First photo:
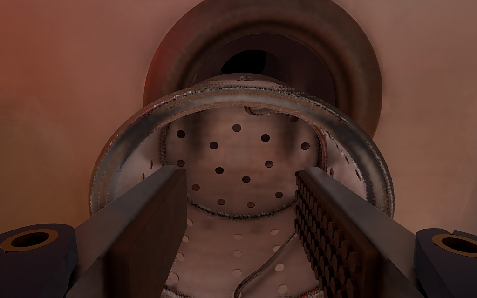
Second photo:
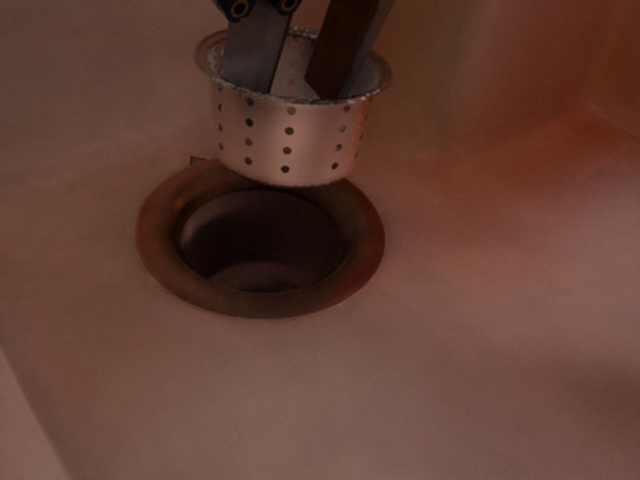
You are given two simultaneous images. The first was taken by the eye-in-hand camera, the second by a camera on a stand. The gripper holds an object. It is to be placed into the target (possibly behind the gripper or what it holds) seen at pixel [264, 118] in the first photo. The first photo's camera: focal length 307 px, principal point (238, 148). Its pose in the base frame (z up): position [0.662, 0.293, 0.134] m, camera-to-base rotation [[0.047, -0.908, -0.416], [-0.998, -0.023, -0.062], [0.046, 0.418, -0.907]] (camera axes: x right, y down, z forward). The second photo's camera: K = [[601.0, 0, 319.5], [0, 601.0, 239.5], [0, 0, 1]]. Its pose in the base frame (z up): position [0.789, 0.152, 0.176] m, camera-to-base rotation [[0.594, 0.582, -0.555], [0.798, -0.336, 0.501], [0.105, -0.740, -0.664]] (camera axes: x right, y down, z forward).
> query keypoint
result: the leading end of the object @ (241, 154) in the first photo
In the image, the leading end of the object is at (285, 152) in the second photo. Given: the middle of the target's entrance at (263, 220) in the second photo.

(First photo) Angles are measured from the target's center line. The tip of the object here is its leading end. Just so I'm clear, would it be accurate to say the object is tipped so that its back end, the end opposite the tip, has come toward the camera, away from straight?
No

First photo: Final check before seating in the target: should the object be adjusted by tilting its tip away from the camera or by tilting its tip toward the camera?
It should be adjusted by tilting its tip 2° away from the camera.

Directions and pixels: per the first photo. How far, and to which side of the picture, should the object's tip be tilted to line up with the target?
4° to the left
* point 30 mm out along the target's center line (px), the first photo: (274, 144)
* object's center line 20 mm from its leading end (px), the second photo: (289, 110)
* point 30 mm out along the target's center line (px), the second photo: (266, 166)
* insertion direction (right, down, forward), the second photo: [-0.11, 0.74, 0.66]
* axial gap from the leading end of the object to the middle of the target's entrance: 31 mm
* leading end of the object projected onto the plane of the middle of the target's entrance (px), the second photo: (280, 207)
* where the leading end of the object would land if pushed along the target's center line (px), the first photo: (238, 125)
